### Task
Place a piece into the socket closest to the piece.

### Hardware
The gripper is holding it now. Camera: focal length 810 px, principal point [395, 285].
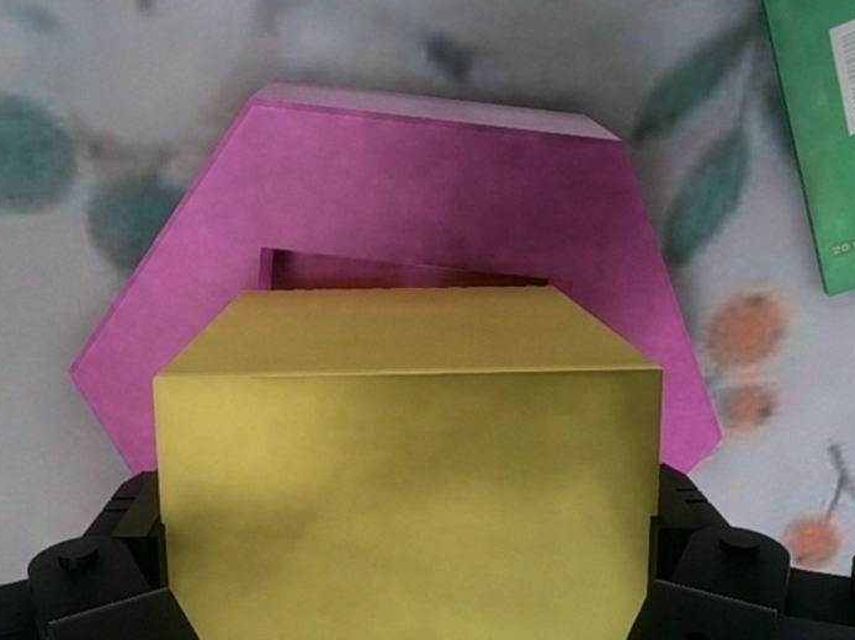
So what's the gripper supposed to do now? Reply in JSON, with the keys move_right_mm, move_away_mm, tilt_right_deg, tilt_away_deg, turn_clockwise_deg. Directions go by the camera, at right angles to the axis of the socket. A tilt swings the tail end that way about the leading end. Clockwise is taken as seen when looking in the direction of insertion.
{"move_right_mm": -0.2, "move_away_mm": -3.9, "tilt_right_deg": 0, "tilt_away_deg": 11, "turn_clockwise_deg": 7}
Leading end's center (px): [401, 442]
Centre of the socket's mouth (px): [400, 406]
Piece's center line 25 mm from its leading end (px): [403, 487]
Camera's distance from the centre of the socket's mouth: 19.4 cm
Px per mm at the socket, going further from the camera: 3.7
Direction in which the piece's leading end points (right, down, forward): [-0.01, -0.16, 0.99]
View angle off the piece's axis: 20 deg
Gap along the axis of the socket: 9 mm
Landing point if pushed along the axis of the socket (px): [401, 421]
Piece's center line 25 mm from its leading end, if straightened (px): [402, 508]
